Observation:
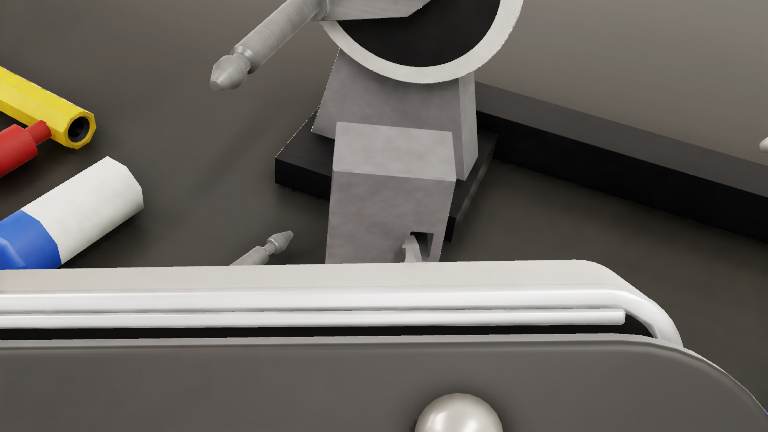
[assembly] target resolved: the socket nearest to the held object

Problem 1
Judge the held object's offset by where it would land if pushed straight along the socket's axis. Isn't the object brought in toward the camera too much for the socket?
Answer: Yes

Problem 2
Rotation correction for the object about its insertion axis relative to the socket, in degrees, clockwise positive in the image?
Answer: +17

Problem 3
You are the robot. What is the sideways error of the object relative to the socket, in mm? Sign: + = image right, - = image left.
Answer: -2 mm

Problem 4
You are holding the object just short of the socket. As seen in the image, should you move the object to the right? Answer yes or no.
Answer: Yes
